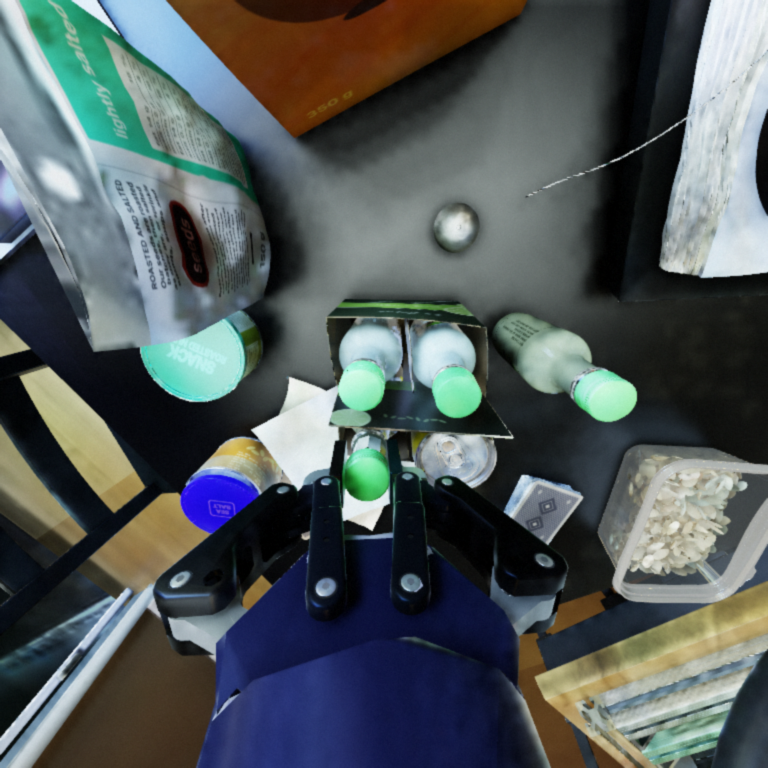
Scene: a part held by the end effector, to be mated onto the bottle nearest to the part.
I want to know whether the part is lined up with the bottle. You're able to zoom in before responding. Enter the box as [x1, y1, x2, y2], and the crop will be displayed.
[330, 410, 430, 510]
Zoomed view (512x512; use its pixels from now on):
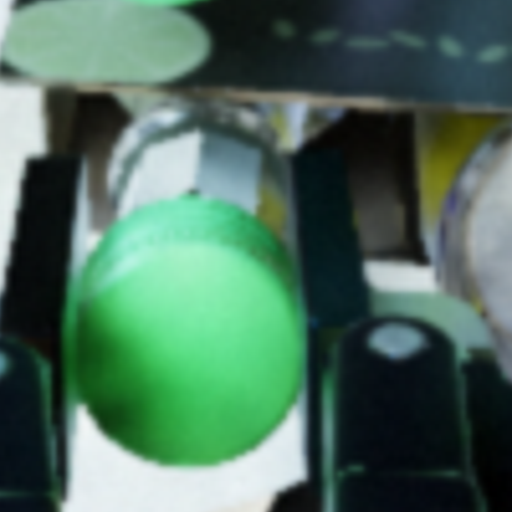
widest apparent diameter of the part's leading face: 222 px
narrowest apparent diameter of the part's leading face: 213 px
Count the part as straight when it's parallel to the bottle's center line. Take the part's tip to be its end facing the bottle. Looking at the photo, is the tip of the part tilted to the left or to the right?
To the left.
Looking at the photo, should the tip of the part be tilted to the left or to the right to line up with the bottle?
To the right.
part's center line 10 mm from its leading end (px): (189, 333)
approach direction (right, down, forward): [0.05, -0.36, 0.93]
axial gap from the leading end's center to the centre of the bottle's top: 8 mm
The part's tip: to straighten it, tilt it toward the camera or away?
Toward, by 17°.
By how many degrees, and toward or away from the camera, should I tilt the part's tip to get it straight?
17 degrees, toward the camera.
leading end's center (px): (188, 301)
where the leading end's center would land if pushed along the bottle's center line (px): (195, 262)
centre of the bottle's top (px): (193, 263)
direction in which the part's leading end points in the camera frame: [-0.06, -0.09, 0.99]
